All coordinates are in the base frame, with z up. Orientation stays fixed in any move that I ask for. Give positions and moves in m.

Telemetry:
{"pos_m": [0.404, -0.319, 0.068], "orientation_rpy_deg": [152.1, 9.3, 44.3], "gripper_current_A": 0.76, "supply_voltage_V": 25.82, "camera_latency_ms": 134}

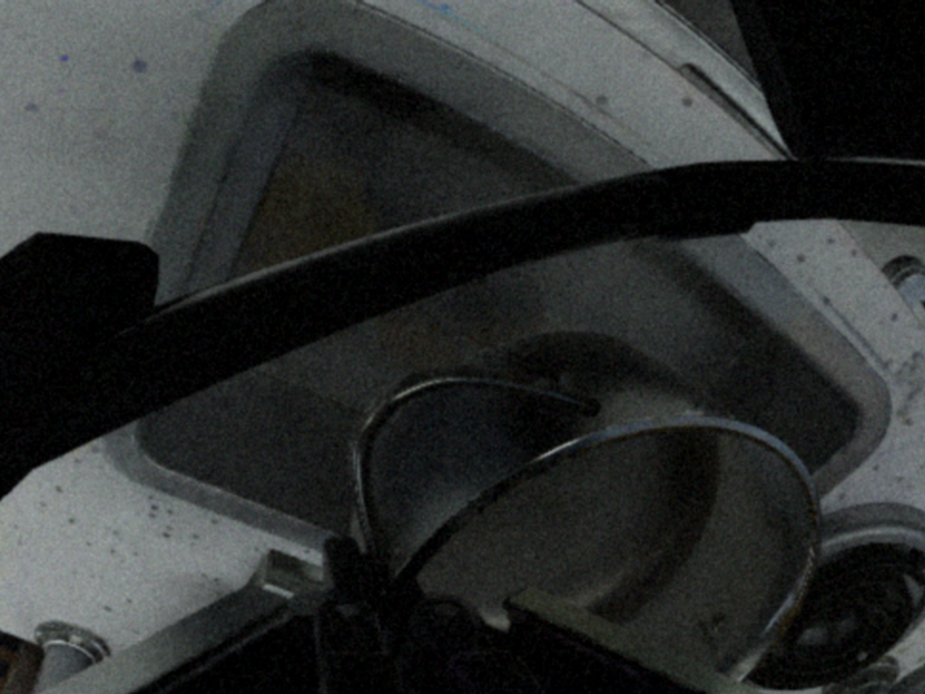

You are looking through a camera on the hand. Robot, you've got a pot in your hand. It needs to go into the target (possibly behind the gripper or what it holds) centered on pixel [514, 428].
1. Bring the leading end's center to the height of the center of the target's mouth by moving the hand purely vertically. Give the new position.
[0.404, -0.319, 0.044]
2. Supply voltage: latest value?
25.82 V
